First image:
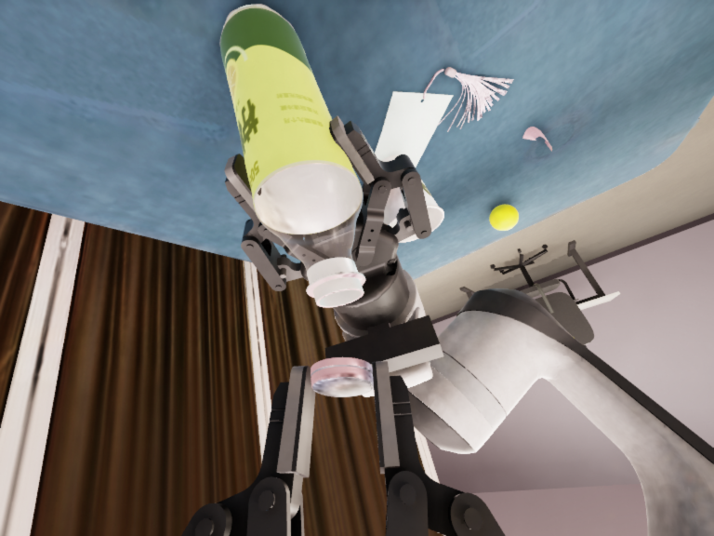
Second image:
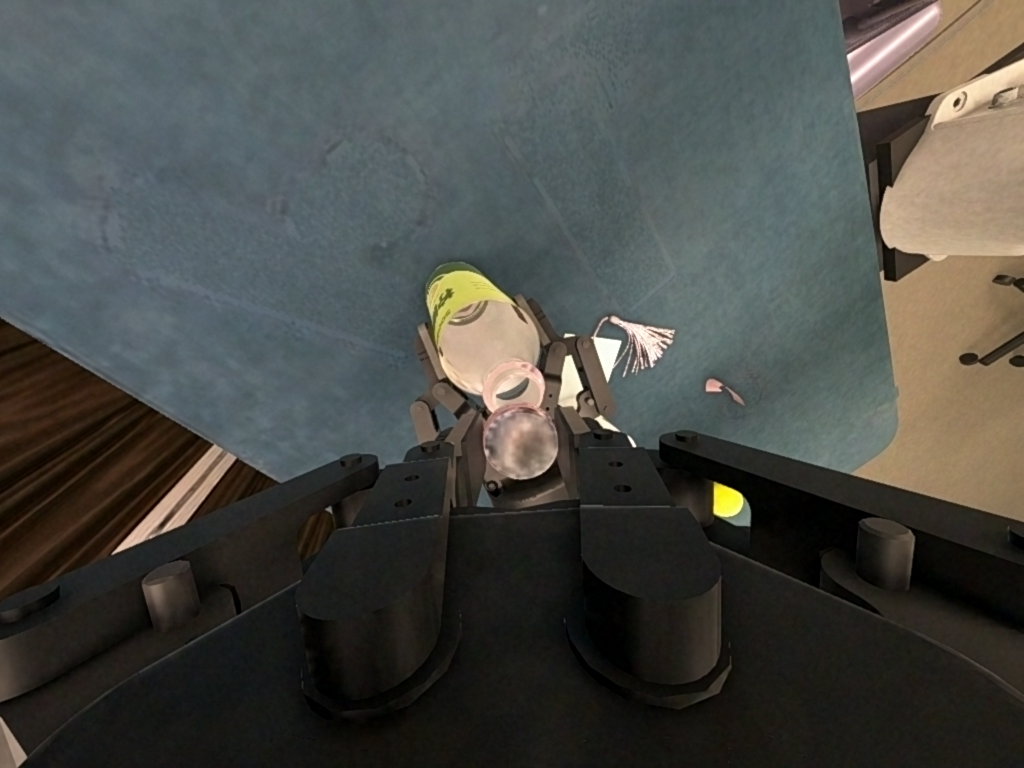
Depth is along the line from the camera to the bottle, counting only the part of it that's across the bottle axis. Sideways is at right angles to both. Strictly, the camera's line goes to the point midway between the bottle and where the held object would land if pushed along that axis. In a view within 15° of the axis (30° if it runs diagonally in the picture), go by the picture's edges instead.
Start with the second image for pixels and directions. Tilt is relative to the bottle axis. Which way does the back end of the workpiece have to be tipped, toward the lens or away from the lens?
Away from the lens
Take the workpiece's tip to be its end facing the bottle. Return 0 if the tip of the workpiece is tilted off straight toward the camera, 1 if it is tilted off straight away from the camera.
1
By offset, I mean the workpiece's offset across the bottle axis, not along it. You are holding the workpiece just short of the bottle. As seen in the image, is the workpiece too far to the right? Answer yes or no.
No
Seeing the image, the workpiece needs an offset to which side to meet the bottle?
The right
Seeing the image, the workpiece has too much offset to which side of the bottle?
The left
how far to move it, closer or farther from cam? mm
farther, 3 mm
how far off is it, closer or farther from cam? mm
closer, 3 mm
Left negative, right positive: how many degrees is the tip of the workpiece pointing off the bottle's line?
6.3°
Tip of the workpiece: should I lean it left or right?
Left.
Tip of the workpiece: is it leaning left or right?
Right.
